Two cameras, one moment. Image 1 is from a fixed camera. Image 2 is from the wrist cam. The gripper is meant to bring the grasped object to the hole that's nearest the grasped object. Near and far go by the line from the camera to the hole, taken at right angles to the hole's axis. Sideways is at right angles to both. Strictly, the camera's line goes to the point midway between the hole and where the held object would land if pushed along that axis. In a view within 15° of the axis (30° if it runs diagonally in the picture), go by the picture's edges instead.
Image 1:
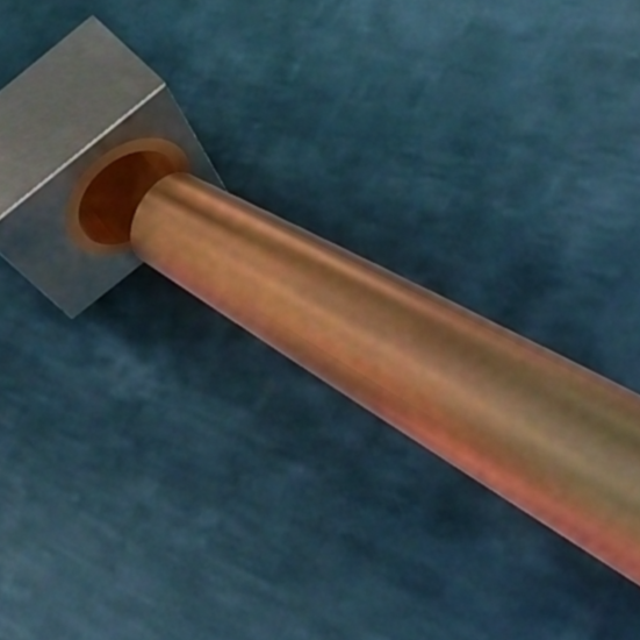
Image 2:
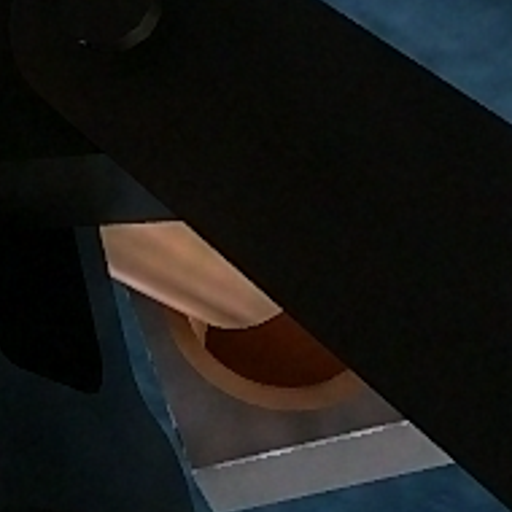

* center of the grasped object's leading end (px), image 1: (164, 216)
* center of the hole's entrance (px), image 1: (129, 199)
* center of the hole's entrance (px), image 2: (277, 299)
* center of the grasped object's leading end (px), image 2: (230, 253)
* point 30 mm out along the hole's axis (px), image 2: (261, 235)
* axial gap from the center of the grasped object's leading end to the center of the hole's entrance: 5.0 mm
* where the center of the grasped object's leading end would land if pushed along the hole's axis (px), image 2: (233, 263)
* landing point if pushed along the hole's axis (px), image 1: (154, 204)
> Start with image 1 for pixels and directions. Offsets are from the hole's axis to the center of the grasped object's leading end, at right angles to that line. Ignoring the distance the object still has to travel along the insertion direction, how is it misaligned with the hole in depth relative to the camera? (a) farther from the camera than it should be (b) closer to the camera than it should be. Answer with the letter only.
a
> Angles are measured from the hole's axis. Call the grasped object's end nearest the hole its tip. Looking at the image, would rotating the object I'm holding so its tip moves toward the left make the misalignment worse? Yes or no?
Yes
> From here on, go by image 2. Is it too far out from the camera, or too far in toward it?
Too far out from the camera, 6.5 mm.
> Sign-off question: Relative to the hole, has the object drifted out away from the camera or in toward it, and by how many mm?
Out away from the camera, 6.5 mm
